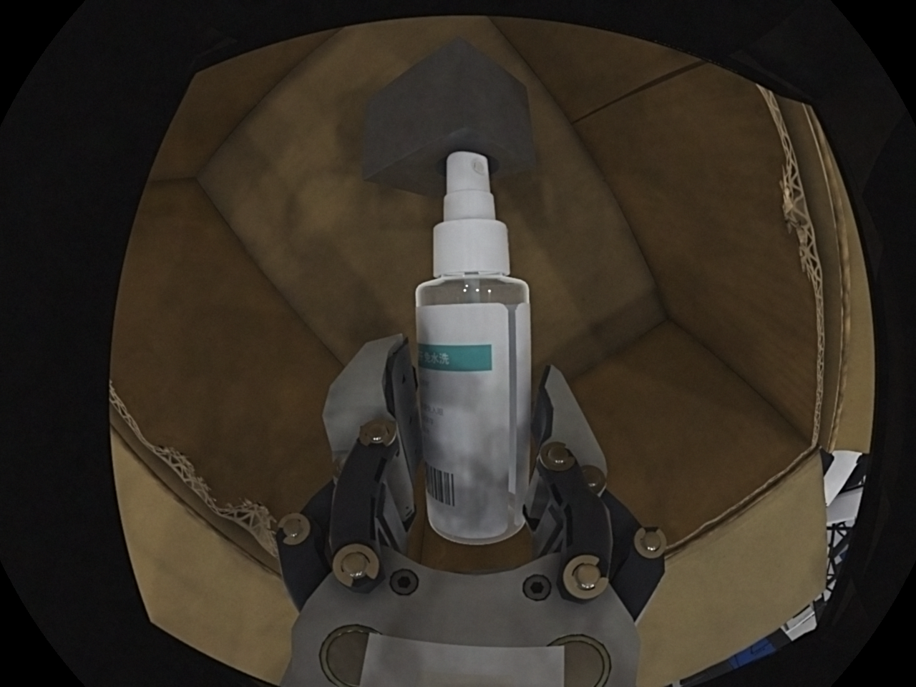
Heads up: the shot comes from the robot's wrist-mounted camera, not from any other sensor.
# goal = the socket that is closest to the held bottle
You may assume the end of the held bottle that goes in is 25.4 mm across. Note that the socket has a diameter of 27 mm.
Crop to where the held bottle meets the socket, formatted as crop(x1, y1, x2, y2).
crop(330, 60, 670, 400)
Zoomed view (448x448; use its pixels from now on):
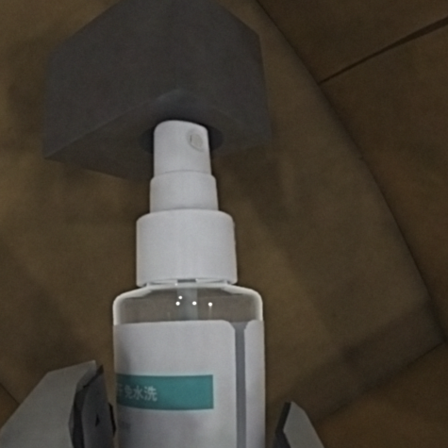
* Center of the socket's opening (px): [181, 140]
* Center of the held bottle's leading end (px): [180, 129]
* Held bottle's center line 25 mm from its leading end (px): [184, 212]
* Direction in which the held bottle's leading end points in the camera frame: [-0.03, -1.00, -0.09]
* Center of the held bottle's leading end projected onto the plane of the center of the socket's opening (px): [180, 119]
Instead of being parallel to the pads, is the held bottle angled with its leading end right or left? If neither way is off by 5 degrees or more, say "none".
none
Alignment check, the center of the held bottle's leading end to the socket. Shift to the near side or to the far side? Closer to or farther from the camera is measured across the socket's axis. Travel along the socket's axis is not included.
Far side
